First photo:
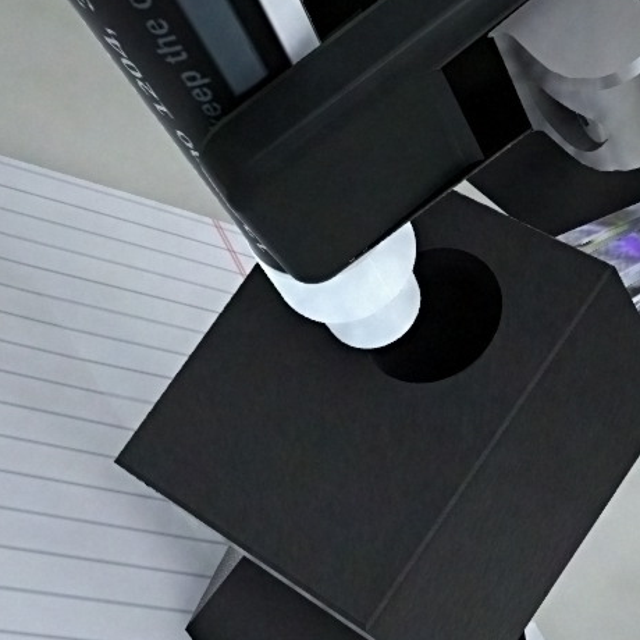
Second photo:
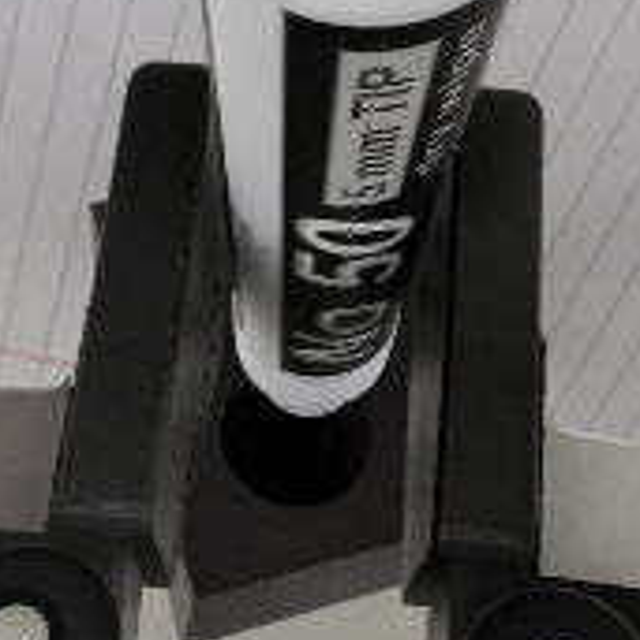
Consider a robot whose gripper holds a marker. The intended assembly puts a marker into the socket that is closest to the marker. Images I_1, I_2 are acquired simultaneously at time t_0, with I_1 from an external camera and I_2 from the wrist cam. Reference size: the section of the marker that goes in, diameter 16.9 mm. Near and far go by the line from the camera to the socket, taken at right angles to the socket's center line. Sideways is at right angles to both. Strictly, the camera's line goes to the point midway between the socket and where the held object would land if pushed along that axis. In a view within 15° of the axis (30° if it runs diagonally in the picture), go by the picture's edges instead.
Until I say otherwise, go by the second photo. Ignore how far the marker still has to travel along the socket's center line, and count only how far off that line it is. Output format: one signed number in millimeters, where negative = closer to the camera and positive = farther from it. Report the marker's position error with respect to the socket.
5

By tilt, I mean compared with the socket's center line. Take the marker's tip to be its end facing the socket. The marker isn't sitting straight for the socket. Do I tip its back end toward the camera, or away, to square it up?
Away

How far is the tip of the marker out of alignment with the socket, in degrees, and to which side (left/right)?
3.9 degrees, right

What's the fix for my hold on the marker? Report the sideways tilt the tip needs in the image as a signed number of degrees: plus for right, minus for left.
-3.9°
